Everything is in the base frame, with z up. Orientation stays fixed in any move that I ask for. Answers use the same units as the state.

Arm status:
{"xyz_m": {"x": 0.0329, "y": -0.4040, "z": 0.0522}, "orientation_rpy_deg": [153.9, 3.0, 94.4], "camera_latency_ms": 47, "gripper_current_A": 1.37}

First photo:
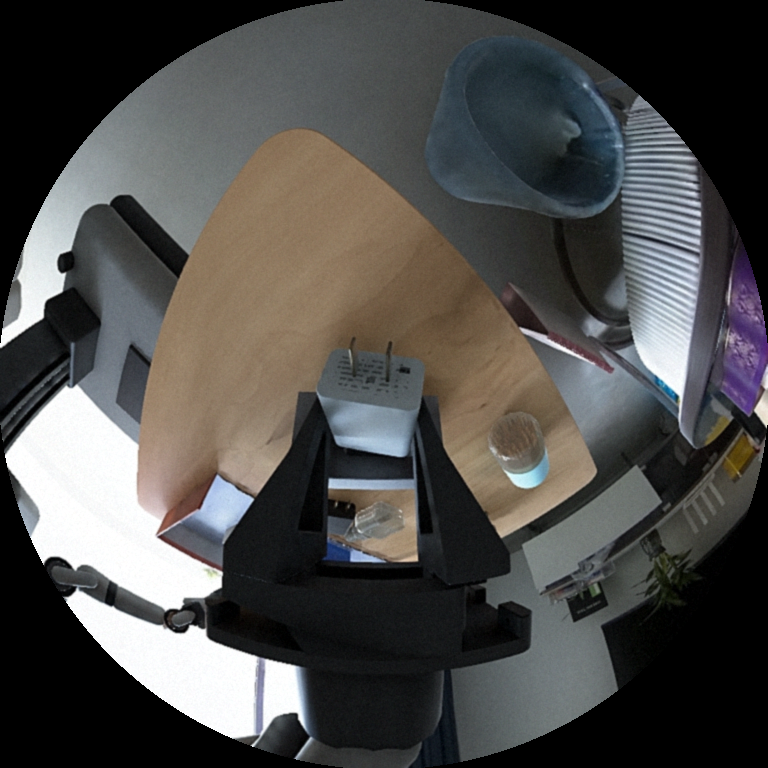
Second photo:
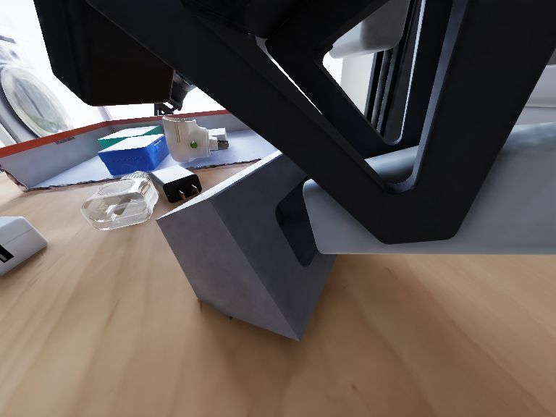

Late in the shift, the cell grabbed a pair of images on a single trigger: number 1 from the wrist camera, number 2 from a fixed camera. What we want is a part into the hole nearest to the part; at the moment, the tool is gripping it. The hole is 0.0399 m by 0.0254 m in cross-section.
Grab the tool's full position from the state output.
{"x": 0.0329, "y": -0.4040, "z": 0.0522}
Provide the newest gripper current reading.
1.37 A
